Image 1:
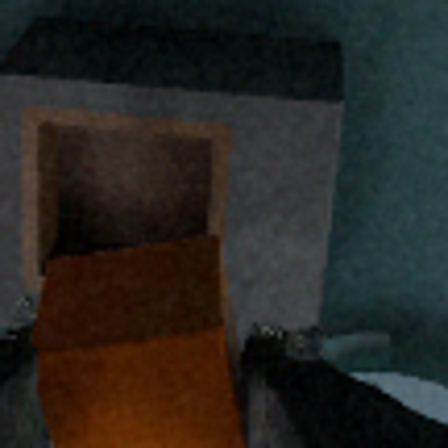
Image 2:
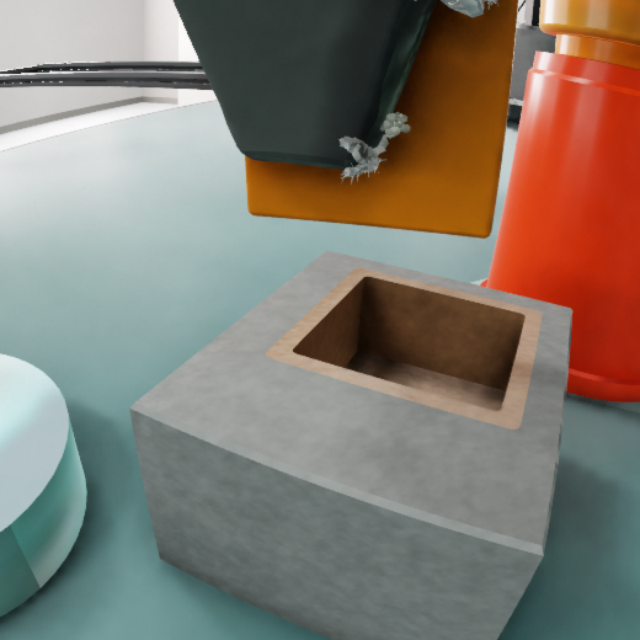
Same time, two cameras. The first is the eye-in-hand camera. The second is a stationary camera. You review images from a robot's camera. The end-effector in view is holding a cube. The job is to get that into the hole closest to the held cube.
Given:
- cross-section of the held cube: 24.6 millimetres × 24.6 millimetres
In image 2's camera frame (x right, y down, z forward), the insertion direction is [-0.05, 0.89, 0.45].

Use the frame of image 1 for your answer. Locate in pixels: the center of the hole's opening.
[122, 210]
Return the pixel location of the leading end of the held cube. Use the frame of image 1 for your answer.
[148, 319]
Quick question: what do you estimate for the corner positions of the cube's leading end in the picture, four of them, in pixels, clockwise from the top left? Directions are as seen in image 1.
[46, 257], [218, 231], [245, 376], [83, 399]
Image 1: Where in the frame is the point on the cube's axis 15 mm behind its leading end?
[144, 379]
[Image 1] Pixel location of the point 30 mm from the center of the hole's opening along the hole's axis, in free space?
[87, 306]
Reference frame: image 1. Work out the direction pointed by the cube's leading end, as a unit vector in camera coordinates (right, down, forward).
[0.00, -0.35, 0.94]
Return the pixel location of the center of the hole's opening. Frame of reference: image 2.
[421, 331]
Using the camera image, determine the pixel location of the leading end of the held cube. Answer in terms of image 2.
[380, 184]
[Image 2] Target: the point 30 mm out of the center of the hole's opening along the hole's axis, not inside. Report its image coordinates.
[451, 118]
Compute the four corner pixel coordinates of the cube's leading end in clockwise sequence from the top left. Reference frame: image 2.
[302, 147], [479, 163], [491, 242], [245, 217]
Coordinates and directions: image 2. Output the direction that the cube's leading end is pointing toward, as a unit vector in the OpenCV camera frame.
[0.00, 0.85, 0.53]
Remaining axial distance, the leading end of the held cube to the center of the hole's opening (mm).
22 mm
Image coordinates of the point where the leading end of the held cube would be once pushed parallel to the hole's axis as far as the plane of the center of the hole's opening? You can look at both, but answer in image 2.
[363, 345]
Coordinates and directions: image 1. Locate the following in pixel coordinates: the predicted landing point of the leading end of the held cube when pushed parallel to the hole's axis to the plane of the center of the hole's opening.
[167, 249]
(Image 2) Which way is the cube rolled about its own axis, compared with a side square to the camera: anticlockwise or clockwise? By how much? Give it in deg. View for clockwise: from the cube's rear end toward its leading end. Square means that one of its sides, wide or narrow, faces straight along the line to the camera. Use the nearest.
6° clockwise
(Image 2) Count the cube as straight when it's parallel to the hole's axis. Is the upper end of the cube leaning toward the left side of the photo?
Yes
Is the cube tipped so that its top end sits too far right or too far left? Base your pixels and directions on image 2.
left
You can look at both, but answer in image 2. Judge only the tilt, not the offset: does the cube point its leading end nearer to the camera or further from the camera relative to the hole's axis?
Further
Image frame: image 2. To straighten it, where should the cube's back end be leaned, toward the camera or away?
It should be leaned away from the camera.
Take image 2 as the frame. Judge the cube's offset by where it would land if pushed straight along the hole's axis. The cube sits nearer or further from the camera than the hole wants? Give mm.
Nearer, 6 mm.
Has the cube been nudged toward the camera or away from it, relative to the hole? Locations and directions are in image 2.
Toward it
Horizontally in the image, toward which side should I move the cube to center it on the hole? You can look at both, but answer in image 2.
The right.
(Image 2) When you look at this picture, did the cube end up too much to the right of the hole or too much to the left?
left
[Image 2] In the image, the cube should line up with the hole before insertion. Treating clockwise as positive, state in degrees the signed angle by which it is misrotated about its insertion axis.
-13°
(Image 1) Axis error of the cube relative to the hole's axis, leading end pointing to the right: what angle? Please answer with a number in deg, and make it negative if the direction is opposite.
-6
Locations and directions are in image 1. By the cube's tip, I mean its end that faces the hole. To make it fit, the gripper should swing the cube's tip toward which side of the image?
Right
